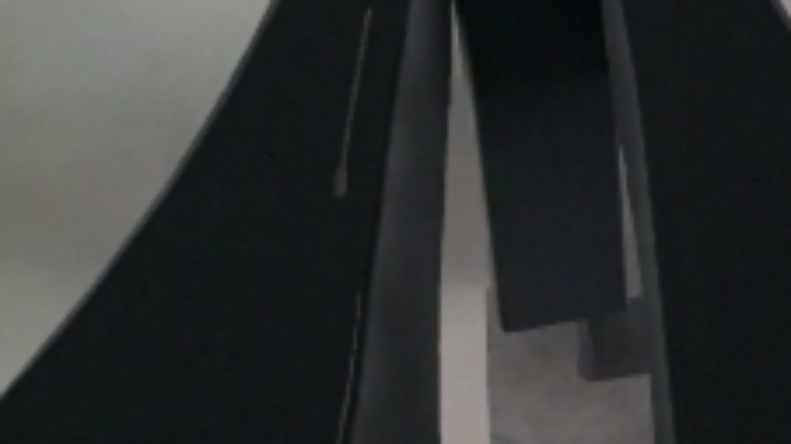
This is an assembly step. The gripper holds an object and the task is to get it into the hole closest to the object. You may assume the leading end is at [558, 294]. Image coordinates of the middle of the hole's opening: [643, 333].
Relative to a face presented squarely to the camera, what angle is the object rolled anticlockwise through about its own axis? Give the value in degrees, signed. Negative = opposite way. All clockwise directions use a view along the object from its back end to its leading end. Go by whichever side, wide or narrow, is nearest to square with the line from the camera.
+8
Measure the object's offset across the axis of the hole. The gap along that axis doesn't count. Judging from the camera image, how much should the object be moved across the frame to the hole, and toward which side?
8 mm toward the right
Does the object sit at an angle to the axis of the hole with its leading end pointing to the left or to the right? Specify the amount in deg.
Left, 6 degrees
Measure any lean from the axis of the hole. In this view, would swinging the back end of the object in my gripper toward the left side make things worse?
No
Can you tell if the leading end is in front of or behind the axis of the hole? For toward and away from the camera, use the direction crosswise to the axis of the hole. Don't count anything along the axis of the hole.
In front
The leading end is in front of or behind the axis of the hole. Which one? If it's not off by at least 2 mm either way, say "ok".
In front
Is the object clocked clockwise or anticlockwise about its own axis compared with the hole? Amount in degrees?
Anticlockwise, 8 degrees
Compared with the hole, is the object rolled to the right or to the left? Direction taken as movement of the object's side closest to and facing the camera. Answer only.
Right
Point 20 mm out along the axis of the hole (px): [614, 201]
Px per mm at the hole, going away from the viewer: 7.4
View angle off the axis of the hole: 40 degrees
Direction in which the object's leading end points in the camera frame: [0.09, 0.81, 0.58]
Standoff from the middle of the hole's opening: 0.012 m
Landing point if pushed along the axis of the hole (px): [578, 373]
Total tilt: 7 degrees
